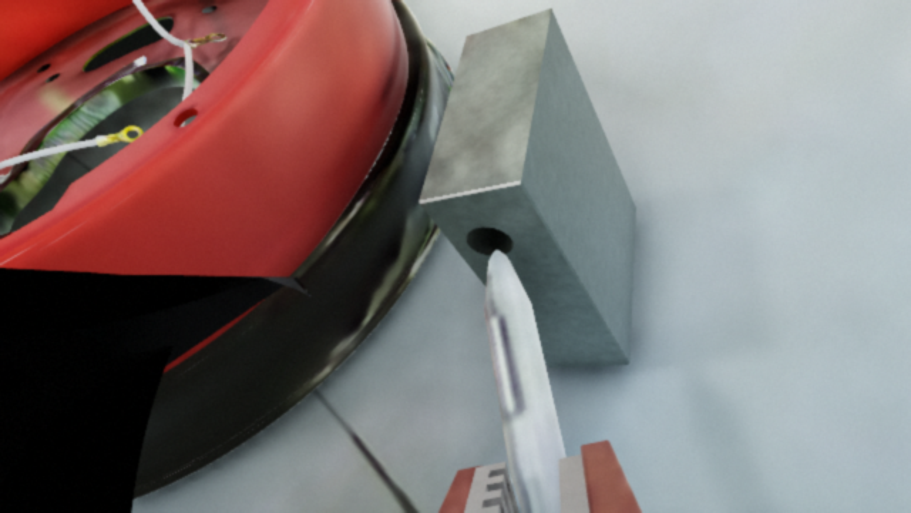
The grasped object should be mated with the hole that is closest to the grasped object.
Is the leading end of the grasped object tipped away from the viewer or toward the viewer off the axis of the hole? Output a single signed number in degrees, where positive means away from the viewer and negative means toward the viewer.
+9.7
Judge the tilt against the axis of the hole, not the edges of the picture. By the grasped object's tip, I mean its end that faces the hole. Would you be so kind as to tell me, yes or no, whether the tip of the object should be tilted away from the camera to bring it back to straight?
No
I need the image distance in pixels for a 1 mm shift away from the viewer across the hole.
3.1
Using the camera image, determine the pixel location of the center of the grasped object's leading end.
(496, 251)
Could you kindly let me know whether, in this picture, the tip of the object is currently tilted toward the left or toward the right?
The tip is tilted toward the left.
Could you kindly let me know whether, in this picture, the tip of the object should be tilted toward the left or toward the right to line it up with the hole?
The tip should be tilted toward the right.
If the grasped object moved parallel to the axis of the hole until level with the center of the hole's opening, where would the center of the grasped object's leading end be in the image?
(498, 242)
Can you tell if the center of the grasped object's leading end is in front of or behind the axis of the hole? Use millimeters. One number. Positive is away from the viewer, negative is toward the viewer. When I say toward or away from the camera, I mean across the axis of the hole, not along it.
-0.3
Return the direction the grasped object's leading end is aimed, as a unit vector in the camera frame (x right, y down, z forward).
[-0.10, -0.73, 0.67]
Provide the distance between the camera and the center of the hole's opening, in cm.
11.9 cm
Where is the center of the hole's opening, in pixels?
(489, 242)
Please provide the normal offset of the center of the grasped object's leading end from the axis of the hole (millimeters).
1.7 mm
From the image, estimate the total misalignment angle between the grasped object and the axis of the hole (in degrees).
18.5°
